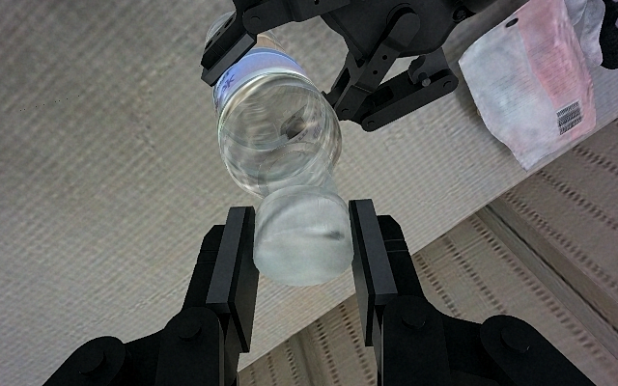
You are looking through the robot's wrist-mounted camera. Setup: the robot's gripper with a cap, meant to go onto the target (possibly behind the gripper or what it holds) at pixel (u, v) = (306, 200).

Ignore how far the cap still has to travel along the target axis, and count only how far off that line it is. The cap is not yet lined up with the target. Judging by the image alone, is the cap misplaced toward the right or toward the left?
Toward the left

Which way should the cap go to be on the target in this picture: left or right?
right

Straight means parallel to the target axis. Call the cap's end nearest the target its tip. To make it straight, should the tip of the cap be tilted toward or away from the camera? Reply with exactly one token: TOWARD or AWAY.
AWAY

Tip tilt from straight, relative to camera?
5.5° toward the camera.

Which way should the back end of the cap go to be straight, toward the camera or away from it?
Toward the camera, by 5.5°.

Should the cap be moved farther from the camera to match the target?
Yes

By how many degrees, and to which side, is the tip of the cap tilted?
14.3° to the right

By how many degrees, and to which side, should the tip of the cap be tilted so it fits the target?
14.3° to the left

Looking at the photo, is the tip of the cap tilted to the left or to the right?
To the right.
